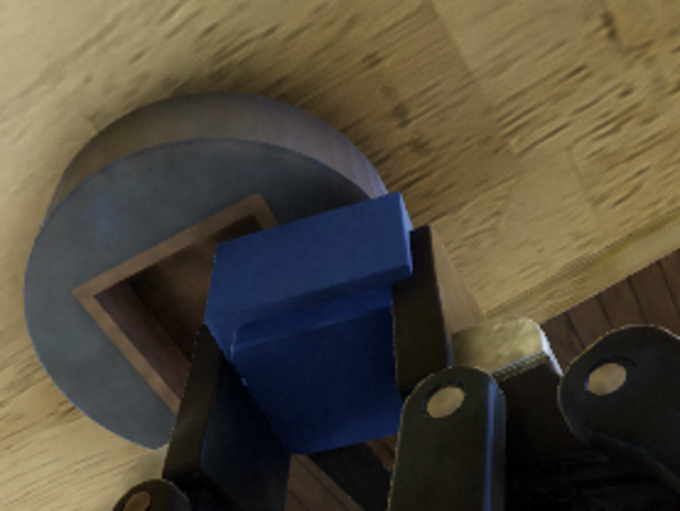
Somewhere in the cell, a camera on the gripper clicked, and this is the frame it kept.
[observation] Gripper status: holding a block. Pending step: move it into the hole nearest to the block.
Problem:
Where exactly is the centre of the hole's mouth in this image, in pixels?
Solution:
(219, 322)
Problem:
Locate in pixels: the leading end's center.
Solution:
(337, 288)
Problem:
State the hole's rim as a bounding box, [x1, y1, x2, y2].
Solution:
[92, 212, 341, 415]
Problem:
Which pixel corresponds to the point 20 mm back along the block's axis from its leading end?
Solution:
(339, 371)
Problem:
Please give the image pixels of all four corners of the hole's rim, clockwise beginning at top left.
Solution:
(92, 295), (251, 212), (341, 346), (192, 415)
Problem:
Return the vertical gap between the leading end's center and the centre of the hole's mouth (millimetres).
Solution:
5.0 mm
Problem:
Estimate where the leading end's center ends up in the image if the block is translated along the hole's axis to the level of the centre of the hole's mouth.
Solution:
(334, 272)
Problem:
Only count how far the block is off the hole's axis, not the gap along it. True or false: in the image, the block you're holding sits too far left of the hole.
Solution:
False
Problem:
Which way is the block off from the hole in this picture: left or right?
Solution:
right
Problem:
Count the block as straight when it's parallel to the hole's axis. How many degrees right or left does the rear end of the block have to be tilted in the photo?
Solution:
5° right.
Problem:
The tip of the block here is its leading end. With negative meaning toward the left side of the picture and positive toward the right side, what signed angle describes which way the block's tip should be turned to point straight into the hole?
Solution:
-5°
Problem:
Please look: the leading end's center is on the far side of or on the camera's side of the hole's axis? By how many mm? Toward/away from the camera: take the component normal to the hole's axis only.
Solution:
Camera's side, 9.1 mm
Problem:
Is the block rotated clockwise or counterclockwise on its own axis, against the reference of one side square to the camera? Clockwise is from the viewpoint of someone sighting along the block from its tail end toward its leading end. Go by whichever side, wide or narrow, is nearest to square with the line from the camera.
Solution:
Counterclockwise
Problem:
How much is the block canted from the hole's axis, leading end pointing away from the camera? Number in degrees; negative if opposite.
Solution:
-5
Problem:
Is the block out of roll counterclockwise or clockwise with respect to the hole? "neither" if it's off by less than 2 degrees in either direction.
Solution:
Clockwise
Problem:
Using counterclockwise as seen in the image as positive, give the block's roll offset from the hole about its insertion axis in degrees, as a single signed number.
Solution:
-8
